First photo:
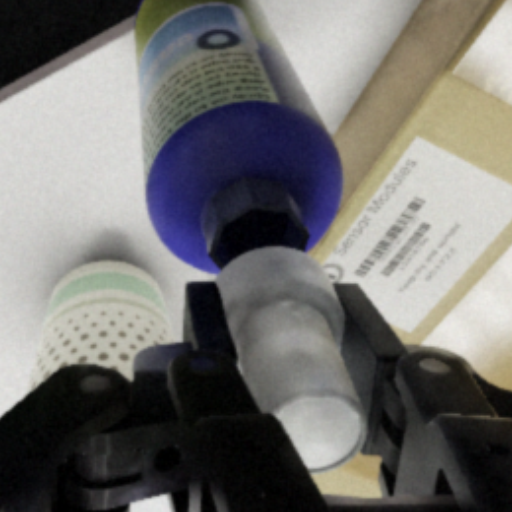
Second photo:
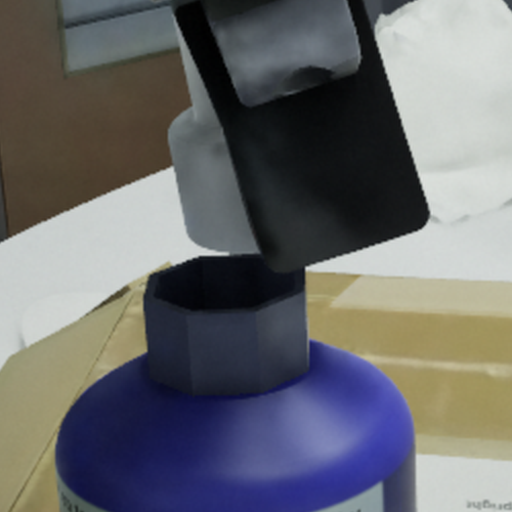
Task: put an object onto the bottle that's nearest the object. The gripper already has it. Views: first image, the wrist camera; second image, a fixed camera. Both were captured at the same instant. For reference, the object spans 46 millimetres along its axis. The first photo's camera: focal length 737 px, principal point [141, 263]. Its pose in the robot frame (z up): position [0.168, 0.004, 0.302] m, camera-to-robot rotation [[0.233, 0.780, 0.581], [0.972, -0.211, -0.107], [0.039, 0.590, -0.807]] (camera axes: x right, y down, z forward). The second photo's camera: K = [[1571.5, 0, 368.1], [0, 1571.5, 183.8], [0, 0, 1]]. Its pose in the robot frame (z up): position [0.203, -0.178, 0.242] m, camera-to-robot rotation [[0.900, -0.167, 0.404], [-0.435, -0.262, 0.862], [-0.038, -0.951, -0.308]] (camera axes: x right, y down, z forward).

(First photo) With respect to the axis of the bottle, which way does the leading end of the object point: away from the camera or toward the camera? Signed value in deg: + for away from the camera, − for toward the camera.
8

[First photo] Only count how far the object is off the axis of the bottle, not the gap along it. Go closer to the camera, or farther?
Closer.

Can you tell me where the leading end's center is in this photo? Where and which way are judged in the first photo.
[269, 302]

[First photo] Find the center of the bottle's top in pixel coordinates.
[259, 245]

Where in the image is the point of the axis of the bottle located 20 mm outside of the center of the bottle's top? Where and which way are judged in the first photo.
[275, 300]

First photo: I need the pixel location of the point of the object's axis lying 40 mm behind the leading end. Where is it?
[307, 414]

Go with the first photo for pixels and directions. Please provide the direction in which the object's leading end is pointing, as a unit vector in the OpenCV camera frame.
[-0.02, -0.46, 0.89]

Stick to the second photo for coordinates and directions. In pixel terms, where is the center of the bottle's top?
[225, 282]

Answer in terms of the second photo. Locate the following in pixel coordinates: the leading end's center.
[289, 211]

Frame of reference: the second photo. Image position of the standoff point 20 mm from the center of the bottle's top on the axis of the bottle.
[215, 143]

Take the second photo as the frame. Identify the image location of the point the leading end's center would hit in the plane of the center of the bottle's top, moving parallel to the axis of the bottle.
[292, 269]

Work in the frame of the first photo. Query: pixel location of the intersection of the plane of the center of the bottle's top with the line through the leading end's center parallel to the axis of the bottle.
[263, 279]

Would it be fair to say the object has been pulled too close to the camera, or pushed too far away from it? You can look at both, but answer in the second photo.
pushed

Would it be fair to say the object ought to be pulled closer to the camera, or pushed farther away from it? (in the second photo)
pulled
